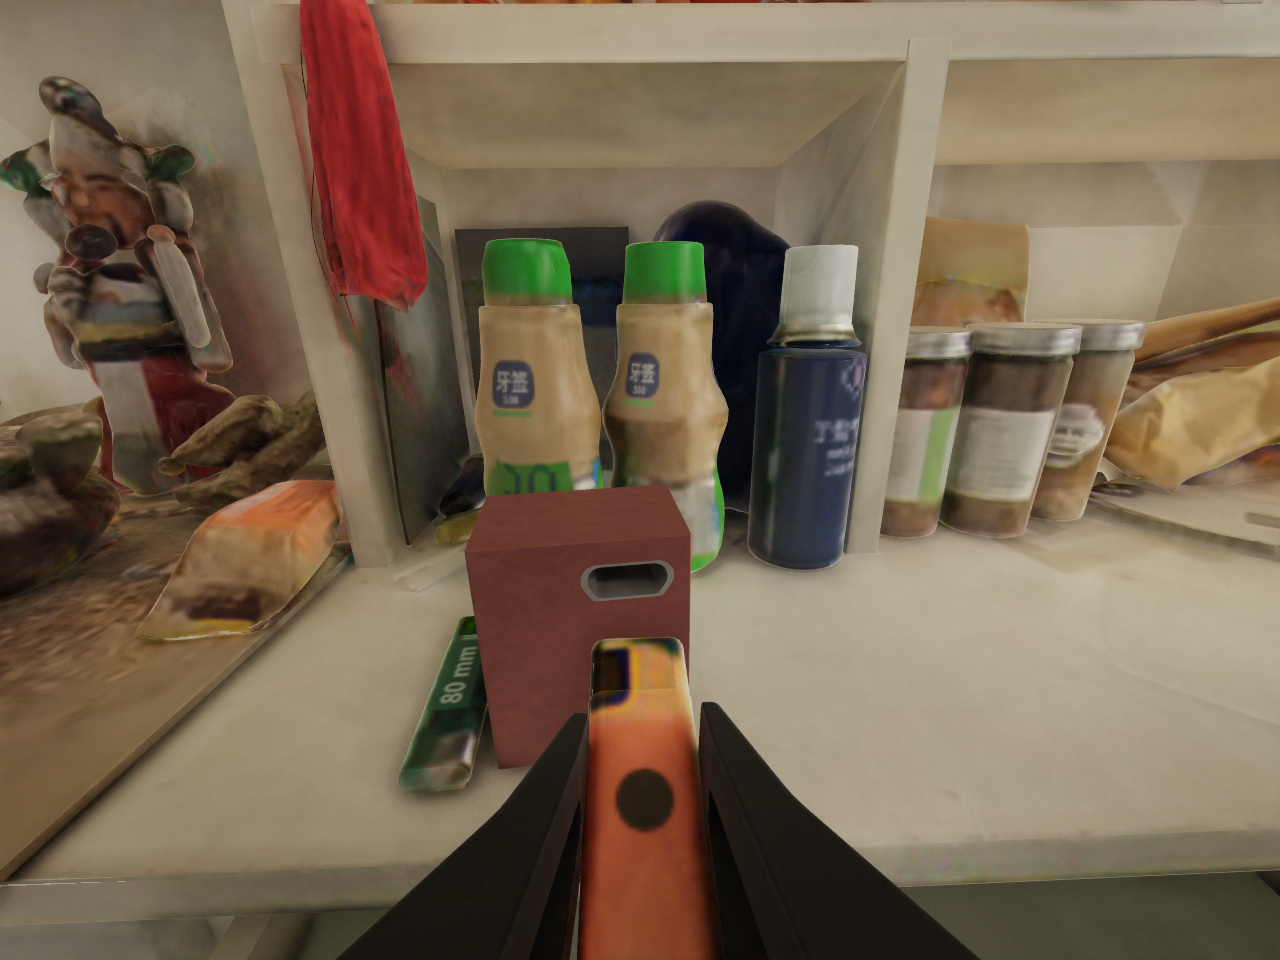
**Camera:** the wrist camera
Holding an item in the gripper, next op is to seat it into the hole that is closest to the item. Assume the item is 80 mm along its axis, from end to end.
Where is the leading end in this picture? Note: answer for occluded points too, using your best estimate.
[637, 648]
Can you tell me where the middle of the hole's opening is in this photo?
[627, 580]
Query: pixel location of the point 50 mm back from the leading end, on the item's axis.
[648, 899]
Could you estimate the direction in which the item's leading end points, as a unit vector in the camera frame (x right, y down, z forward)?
[-0.04, -0.56, 0.83]
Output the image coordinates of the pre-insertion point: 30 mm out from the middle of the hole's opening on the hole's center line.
[640, 647]
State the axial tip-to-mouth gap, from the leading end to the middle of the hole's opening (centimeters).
2.57 cm
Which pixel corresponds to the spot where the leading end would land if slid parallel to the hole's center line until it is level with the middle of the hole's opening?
[626, 591]
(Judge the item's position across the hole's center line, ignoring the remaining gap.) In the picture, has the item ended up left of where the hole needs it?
Yes
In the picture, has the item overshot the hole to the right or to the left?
It has overshot to the left.
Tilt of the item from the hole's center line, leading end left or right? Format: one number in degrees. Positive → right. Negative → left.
6.7
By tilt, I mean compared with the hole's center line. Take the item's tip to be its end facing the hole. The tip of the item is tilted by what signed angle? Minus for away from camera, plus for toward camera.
+13.6°
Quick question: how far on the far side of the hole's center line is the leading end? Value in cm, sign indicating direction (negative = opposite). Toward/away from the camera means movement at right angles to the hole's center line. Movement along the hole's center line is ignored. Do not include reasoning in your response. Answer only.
0.35
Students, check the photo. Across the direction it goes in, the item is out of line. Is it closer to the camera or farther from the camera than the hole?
Farther
